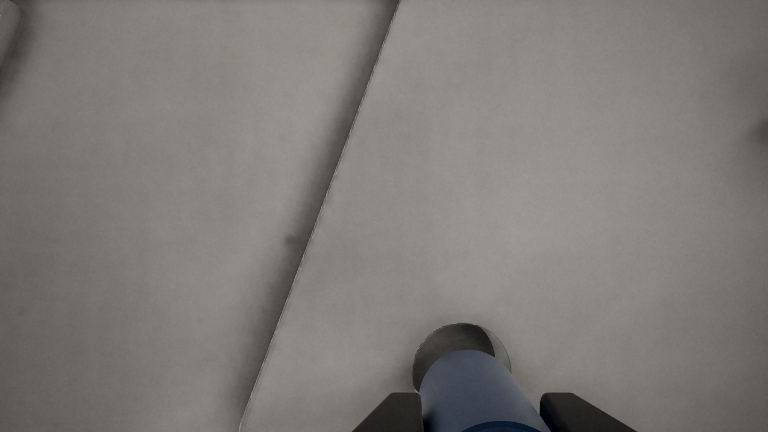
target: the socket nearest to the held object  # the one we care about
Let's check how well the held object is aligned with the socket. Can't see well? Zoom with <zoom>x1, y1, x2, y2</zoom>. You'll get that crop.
<zoom>370, 222, 580, 432</zoom>
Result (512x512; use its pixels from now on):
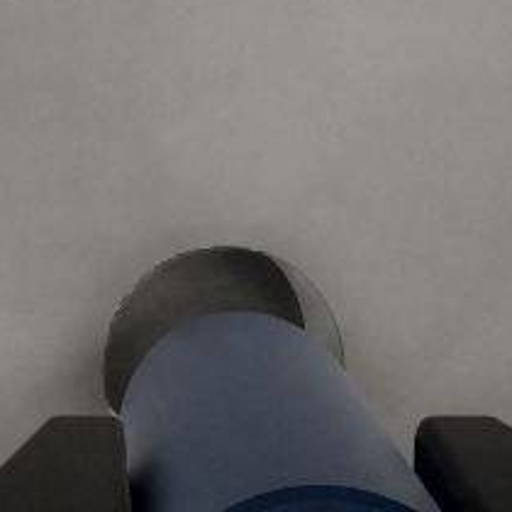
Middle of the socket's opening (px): [224, 368]
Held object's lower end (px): [239, 430]
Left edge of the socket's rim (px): [103, 369]
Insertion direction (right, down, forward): [-0.05, 0.04, 1.00]
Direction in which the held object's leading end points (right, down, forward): [0.04, 0.03, 1.00]

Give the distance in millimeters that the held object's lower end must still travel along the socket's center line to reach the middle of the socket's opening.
Hard to tell from nearly end-on: roughly 2 to 17 mm. A side view would help.
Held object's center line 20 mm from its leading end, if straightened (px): [295, 497]

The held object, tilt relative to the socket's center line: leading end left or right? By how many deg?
Right, 5.2°

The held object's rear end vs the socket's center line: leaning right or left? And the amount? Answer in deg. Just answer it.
Left, 5.2°

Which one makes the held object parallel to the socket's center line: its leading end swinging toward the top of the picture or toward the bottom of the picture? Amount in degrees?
Down, 0.7°

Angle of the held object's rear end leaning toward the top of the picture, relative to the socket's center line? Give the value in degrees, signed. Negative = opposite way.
-0.7

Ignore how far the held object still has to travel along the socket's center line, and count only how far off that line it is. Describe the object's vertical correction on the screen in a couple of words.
Move it up
